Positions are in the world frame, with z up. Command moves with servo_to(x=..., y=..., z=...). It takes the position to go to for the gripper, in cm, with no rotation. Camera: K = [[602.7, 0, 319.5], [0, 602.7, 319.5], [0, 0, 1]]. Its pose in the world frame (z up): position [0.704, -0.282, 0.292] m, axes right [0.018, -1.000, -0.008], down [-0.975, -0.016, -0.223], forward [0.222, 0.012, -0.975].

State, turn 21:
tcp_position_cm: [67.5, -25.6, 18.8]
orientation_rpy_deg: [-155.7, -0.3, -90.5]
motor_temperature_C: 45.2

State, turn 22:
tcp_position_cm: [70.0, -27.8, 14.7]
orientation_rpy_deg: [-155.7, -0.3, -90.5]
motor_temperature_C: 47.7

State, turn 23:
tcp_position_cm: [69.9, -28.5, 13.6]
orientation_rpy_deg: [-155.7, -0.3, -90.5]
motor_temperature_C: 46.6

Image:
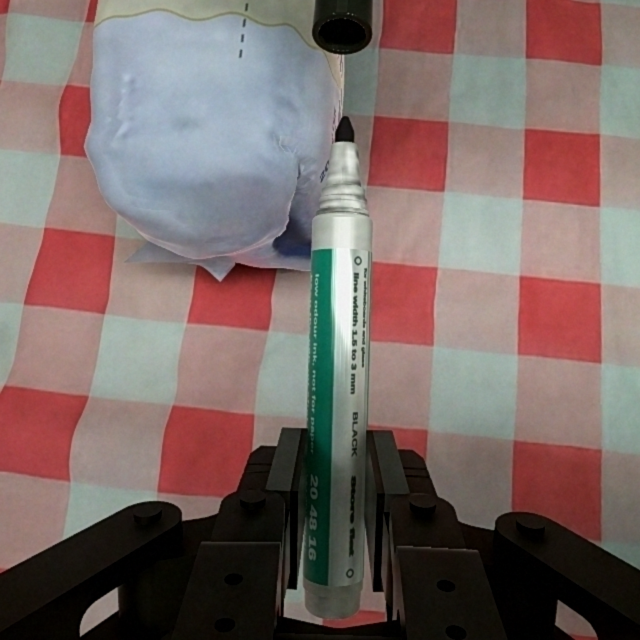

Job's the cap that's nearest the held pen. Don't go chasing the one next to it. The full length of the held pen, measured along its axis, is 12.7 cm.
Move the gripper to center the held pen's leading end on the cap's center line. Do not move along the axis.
servo_to(x=69.9, y=-28.3, z=13.6)

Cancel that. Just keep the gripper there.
servo_to(x=69.9, y=-28.5, z=13.6)

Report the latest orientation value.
[-155.7, -0.3, -90.5]

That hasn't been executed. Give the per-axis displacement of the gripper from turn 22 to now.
[-0.1, -0.7, -1.1]
